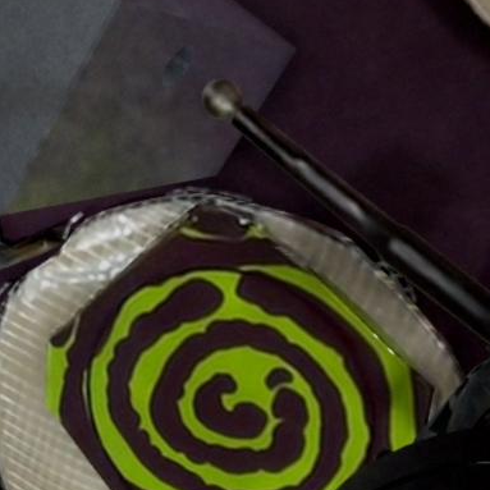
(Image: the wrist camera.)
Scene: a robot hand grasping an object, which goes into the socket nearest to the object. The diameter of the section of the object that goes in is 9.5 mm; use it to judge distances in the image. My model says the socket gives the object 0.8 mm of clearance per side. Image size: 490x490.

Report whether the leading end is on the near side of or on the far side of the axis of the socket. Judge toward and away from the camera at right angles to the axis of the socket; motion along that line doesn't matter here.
far side

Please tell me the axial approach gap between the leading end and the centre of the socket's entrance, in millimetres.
7.2

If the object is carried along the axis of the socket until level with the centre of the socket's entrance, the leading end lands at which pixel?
[183, 68]

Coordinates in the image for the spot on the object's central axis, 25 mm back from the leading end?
[289, 152]

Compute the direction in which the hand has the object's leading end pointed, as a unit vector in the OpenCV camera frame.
[-0.78, -0.62, -0.07]

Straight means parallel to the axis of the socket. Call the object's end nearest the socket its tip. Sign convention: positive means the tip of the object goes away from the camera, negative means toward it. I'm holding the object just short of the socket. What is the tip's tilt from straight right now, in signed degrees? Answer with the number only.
-5

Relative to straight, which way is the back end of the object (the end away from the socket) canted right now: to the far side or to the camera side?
Far side

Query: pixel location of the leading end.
[206, 86]

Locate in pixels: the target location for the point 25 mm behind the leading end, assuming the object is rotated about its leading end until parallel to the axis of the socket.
[289, 149]

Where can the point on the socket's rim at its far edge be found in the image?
[185, 72]

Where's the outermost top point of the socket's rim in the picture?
[192, 46]

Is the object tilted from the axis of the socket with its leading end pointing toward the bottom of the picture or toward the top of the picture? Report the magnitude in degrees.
1° up
